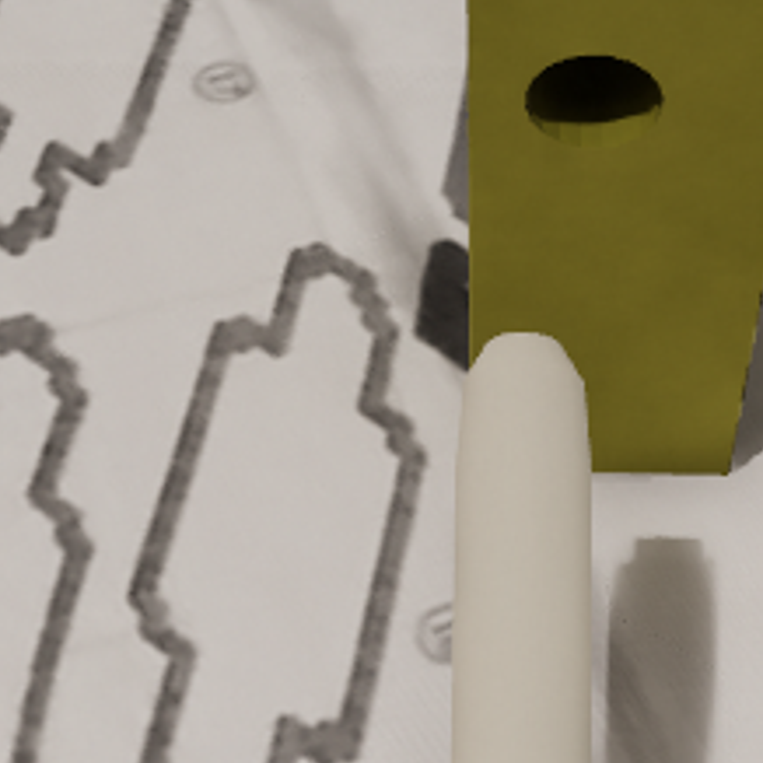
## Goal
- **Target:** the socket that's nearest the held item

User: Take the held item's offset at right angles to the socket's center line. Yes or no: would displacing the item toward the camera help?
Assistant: Yes

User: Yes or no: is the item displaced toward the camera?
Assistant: No

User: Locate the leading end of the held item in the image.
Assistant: (523, 347)

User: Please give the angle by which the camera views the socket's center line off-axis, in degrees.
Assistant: 39

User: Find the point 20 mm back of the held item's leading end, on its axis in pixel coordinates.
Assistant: (523, 545)

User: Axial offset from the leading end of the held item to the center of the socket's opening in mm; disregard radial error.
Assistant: 28 mm

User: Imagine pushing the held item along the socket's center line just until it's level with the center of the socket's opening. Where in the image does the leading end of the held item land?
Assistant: (522, 139)

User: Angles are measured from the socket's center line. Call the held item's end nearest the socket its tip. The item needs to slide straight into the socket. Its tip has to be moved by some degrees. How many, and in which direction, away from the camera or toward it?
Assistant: 13 degrees, away from the camera.

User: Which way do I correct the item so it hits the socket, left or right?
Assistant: right

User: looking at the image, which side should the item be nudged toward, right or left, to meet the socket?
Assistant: right

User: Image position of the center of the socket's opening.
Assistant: (594, 102)

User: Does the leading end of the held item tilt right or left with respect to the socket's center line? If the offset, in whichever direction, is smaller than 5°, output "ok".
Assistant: ok
